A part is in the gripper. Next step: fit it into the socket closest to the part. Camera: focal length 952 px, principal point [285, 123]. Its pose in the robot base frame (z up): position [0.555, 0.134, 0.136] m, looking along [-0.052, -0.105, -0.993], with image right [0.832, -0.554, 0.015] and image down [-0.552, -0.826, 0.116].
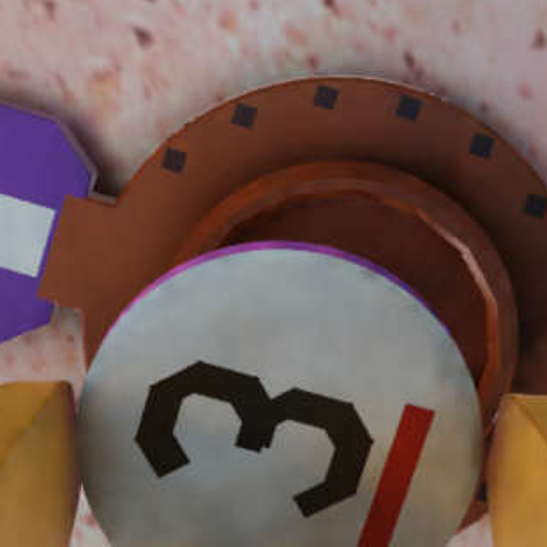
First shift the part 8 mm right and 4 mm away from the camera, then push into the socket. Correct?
Not yet. Swing the part's rear end 3 degrees toward the camera, pivoting on its leading end. Then make that move, and slide it straight in.

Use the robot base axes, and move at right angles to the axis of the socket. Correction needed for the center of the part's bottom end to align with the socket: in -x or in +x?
+x

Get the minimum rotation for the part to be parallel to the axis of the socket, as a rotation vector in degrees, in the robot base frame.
[-2, 3, 0]

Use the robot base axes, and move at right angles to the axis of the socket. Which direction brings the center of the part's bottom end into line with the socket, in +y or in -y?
-y

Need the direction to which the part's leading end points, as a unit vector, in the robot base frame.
[0.05, 0.04, -1.00]

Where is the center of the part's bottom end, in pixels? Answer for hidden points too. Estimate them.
[279, 429]

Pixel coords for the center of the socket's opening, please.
[339, 349]

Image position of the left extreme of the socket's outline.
[180, 367]

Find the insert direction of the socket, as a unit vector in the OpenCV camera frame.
[-0.01, -0.12, 0.99]

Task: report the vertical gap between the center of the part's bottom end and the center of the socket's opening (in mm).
31 mm

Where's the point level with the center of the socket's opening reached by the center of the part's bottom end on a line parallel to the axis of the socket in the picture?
[277, 329]
